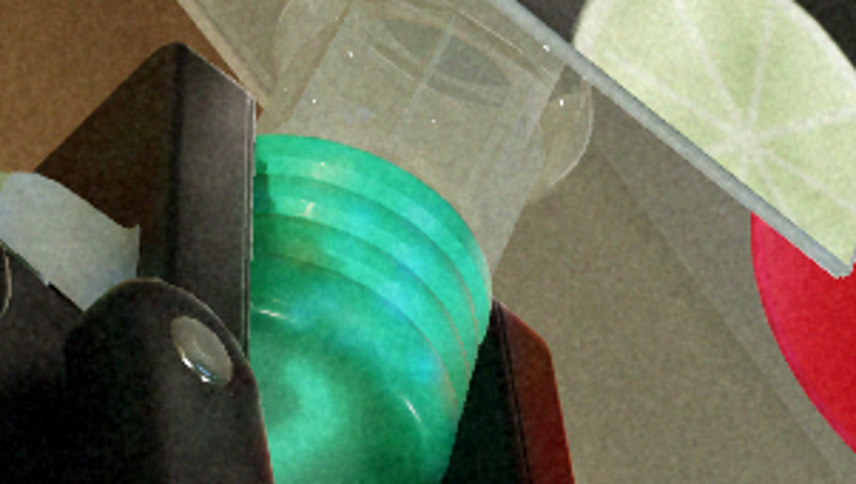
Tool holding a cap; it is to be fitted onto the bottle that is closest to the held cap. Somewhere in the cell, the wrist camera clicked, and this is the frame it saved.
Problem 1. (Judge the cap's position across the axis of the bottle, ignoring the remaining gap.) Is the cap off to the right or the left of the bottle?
It's off to the left.
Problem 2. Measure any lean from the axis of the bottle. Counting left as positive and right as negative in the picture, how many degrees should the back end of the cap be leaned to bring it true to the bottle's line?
7°
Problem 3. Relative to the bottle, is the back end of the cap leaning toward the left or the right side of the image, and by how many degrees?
Toward the right side, 7 degrees
